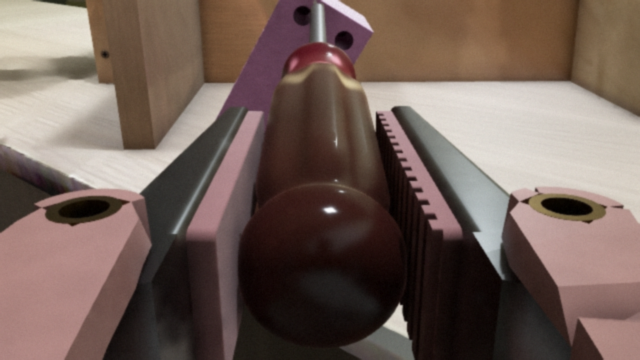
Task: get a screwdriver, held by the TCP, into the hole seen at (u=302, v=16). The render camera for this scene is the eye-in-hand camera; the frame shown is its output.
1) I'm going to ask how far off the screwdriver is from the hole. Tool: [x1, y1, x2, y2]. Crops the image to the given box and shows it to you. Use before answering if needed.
[260, 0, 360, 100]
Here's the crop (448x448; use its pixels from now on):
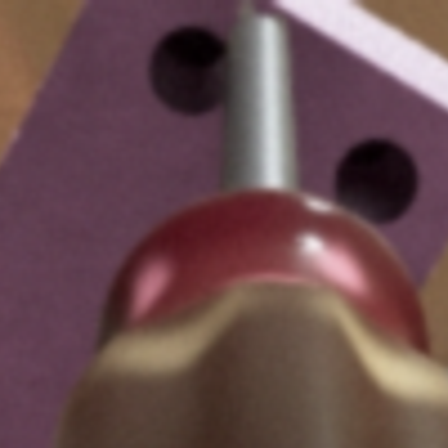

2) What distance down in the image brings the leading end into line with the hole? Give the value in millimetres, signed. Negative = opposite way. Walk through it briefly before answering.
Leading end at [257, 27], hole at [191, 71]
Gap along the axis ≈ 14.8 mm
Pushed straight in, it lands at [256, 10]
Its miss has a component of 61.1 px up in the image
Scale that way ≈ 10.11 px/mm
Offset = 61.1 / 10.11 = 6.0 mm
Final answer: 6.0

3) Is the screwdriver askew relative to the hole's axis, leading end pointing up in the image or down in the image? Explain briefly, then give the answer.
Leading end at [257, 27]
50 mm back along its center line: [259, 147]
If it were straight, that would be at [260, 102]
The difference has a component of 44.8 px down in the image
At about 13.01 px/mm, that's 44.8 / 13.01 = 3.4 mm
Its rear end leans asin(3.4 / 50) = 4° that way, so its leading end points up in the image
Final answer: up

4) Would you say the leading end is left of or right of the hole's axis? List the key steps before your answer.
Leading end at [257, 27], hole at [191, 71]
Gap along the axis ≈ 14.8 mm
Pushed straight in, it lands at [256, 10]
Its miss has a component of 65.2 px right
Scale that way ≈ 9.73 px/mm
Offset = 65.2 / 9.73 = 6.7 mm
Final answer: right
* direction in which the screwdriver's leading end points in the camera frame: [-0.01, -0.47, 0.88]
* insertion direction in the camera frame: [-0.01, -0.40, 0.91]
